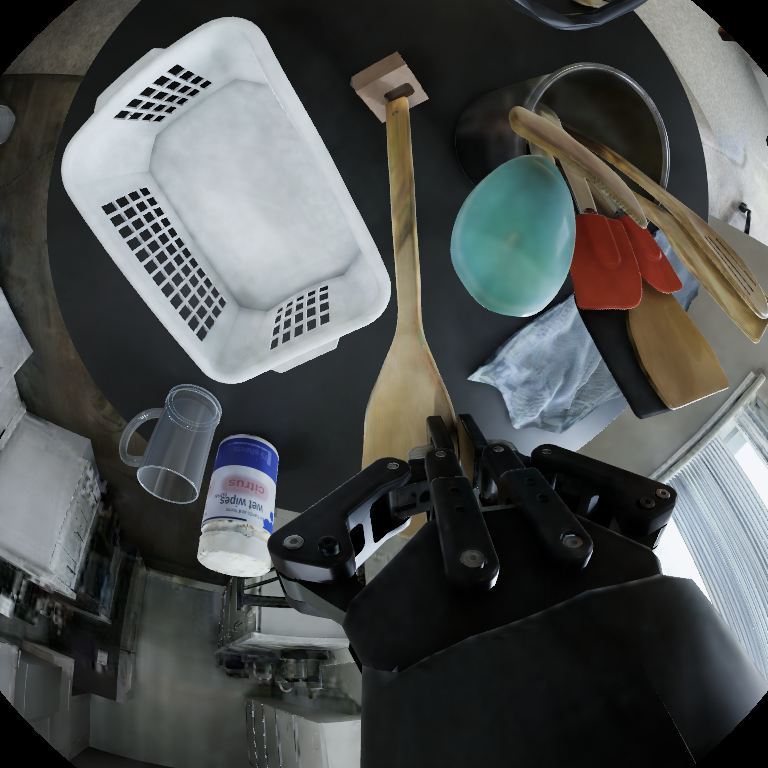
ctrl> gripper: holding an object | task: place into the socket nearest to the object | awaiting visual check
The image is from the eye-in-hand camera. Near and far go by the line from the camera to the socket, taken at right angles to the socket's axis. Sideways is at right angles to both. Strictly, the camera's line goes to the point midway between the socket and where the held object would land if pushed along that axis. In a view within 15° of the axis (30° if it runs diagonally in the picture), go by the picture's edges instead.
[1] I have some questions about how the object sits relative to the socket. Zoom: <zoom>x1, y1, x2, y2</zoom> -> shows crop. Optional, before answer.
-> <zoom>340, 60, 440, 160</zoom>
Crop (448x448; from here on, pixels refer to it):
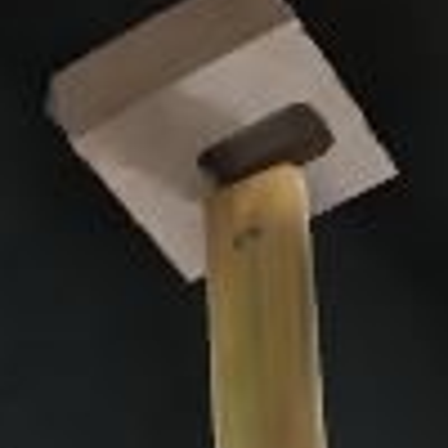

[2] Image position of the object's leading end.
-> (253, 186)

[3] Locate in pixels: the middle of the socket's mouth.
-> (266, 151)

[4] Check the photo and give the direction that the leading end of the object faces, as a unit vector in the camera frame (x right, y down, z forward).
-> [-0.01, -1.00, 0.09]

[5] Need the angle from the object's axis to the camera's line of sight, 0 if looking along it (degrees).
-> 37 deg

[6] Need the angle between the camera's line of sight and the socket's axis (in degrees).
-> 27 deg

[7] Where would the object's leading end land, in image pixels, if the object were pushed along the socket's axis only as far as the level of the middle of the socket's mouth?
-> (251, 182)

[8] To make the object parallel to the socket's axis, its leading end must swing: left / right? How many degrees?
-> Left, 11 deg

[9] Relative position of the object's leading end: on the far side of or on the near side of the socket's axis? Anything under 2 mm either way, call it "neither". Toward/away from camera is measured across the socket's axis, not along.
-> Far side

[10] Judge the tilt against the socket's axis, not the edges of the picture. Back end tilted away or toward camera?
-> away

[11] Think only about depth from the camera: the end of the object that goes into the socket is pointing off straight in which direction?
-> Toward the camera
